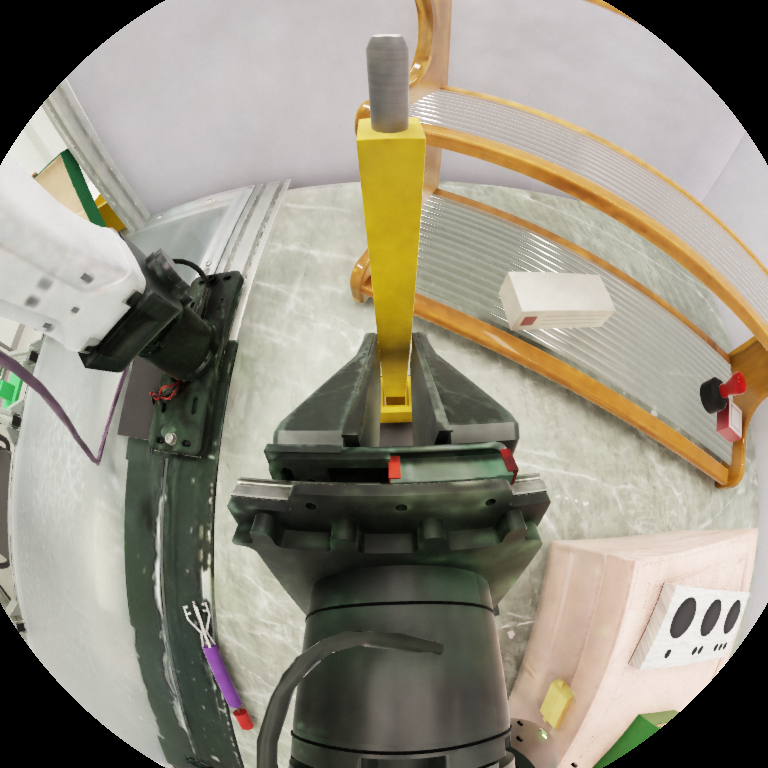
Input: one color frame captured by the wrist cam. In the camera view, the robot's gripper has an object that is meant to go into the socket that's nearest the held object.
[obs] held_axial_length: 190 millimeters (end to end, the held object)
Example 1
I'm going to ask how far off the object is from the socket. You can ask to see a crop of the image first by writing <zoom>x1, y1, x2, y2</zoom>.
<zoom>360, 340, 460, 440</zoom>
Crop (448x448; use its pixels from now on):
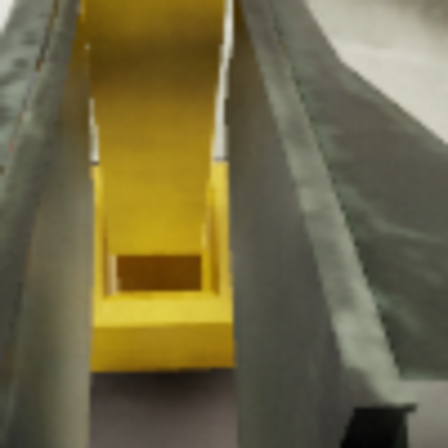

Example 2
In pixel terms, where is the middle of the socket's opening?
(159, 243)

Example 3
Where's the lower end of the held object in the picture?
(154, 215)

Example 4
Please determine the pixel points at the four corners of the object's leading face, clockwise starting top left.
(110, 176), (195, 174), (199, 255), (112, 257)

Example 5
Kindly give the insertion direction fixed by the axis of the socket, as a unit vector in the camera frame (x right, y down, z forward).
[0.04, 0.35, 0.94]

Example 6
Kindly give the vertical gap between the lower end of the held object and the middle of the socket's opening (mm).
4

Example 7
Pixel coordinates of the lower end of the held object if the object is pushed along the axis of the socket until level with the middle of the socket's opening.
(155, 224)

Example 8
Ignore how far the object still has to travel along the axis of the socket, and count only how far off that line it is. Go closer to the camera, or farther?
Closer.
